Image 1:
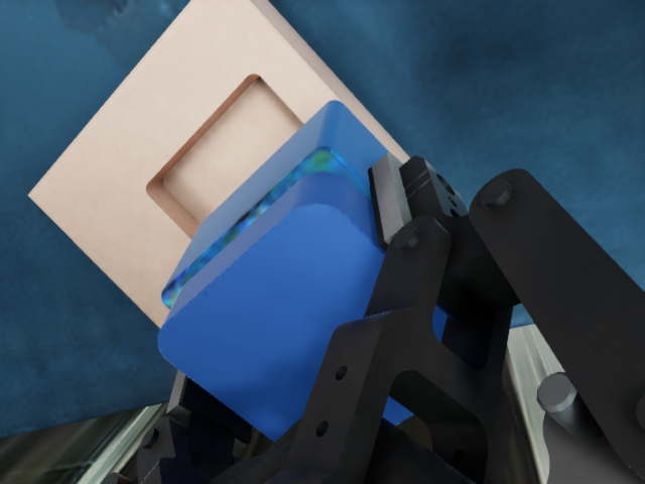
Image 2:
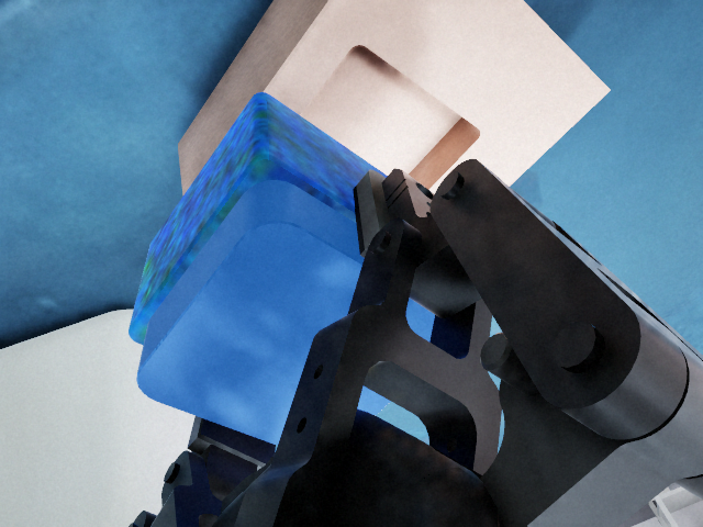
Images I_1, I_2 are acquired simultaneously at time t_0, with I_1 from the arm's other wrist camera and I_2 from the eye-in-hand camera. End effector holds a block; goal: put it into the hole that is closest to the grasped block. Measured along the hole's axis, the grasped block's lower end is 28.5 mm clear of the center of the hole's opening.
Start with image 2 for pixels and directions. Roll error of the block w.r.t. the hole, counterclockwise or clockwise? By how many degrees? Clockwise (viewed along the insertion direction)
clockwise, 0.7°
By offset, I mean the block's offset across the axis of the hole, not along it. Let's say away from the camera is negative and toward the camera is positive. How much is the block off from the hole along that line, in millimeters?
+10 mm
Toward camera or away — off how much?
10 mm toward the camera.
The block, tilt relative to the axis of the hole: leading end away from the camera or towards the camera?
away
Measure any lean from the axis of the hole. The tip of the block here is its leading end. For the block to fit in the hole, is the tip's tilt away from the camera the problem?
Yes
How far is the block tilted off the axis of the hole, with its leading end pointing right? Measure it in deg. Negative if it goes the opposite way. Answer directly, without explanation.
+3.8
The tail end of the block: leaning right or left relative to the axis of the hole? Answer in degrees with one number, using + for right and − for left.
-3.8
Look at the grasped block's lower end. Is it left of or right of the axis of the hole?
left
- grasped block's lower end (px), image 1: (332, 233)
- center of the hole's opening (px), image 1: (255, 195)
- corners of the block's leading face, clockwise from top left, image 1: (195, 228), (335, 94), (473, 239), (330, 344)
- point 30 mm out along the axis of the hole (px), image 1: (230, 215)
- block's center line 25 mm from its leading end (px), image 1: (327, 273)
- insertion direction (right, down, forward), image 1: [0.18, -0.29, 0.94]
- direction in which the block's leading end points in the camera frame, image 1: [0.08, -0.48, 0.88]
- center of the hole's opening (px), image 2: (366, 160)
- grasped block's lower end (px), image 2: (287, 224)
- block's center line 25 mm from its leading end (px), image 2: (292, 270)
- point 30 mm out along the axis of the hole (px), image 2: (391, 212)
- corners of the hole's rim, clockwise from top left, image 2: (357, 40), (484, 132), (373, 247), (242, 189)
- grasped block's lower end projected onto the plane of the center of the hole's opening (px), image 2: (272, 172)
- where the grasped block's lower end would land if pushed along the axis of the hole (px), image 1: (344, 212)
